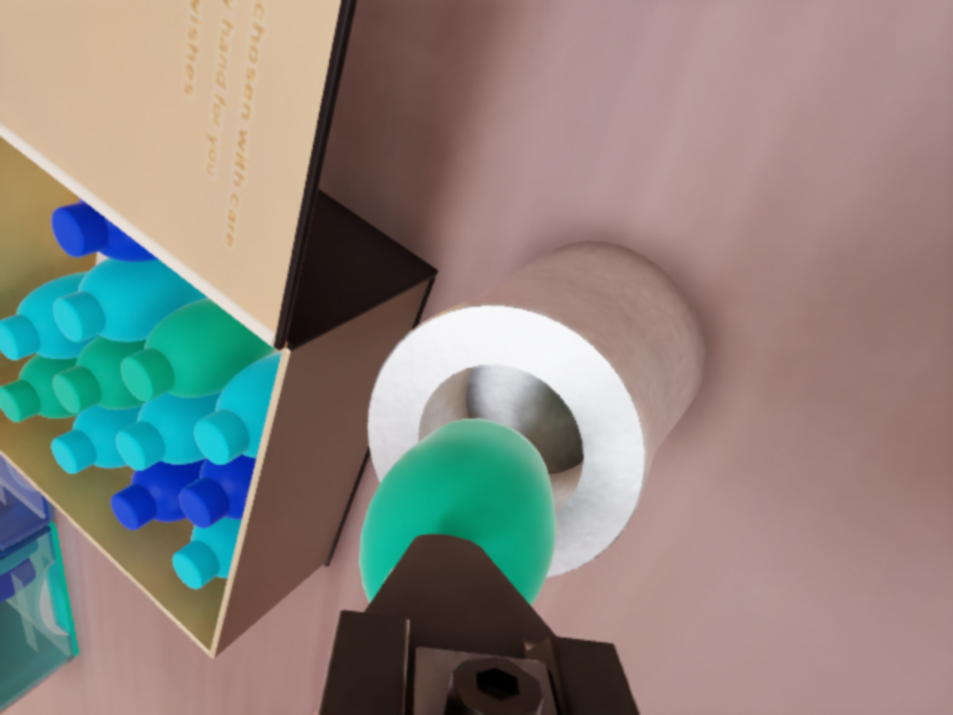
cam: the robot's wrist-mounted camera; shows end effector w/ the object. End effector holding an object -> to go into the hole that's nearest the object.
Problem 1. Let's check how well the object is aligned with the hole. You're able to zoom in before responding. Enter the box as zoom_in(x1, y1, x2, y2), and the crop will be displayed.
zoom_in(280, 270, 650, 640)
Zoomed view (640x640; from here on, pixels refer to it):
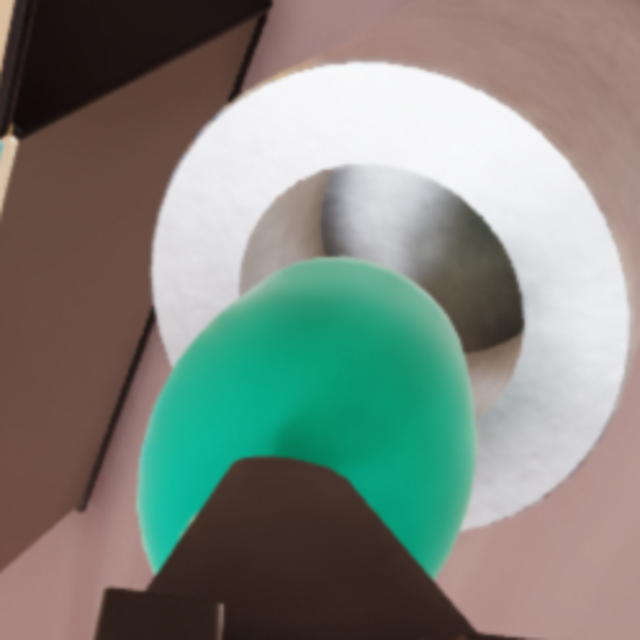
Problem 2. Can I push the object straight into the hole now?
Not yet. Tilt the object's tail end 8.6° left and 2.7° toward the top of the picture, pivoting on its leading end. Move the object 1.6 mm right and 4.5 mm toward the top of the picture. Then guide it straight in.
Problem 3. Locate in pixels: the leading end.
(345, 366)
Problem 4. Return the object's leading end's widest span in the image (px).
245 px
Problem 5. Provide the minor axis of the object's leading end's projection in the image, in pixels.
218 px
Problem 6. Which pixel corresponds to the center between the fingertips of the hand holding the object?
(265, 568)
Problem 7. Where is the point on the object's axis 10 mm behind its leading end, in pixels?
(326, 416)
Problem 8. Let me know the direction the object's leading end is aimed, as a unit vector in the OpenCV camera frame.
[0.18, -0.28, 0.94]
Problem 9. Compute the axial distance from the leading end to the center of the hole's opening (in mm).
4.5 mm
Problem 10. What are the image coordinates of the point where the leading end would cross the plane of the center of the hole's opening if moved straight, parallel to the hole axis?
(360, 349)
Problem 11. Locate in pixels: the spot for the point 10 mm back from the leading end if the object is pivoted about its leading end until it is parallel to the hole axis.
(309, 409)
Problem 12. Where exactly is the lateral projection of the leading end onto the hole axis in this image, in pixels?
(362, 324)
